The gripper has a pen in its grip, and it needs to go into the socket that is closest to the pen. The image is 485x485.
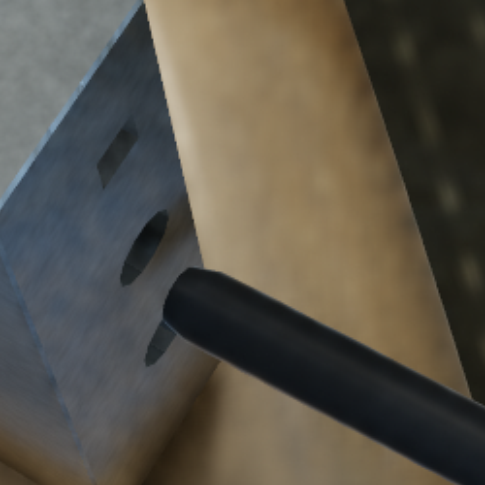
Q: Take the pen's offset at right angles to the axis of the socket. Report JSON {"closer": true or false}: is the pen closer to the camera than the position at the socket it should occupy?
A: {"closer": true}

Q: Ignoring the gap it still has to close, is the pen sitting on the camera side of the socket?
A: Yes

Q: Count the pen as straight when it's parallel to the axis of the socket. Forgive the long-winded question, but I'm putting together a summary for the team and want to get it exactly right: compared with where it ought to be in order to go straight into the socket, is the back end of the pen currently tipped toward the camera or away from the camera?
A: Toward

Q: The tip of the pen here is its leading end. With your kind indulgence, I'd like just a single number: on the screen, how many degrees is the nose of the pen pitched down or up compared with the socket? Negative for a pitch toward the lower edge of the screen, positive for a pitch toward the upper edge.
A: -2°

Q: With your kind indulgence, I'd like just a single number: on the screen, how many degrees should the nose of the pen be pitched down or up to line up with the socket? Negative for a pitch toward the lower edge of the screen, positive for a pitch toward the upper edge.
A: +2°

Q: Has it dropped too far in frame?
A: Yes
